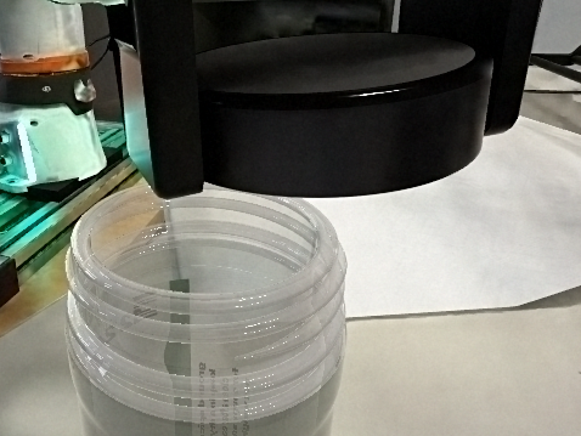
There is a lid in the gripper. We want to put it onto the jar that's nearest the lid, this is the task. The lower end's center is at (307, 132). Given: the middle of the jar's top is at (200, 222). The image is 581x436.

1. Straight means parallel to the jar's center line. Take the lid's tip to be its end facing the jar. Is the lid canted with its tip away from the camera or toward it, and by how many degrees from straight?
Tip away from the camera, 3°
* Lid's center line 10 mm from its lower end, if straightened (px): (311, 74)
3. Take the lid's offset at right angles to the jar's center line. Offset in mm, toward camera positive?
-13 mm
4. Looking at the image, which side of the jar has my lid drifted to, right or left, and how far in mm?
Right, 17 mm
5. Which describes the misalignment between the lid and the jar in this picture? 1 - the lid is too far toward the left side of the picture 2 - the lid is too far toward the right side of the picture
2
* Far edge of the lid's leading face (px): (297, 95)
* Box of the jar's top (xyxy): [69, 174, 339, 304]
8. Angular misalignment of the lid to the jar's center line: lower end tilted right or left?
Right
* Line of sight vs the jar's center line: 62°
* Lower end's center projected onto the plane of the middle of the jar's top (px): (302, 195)
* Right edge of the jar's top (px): (339, 230)
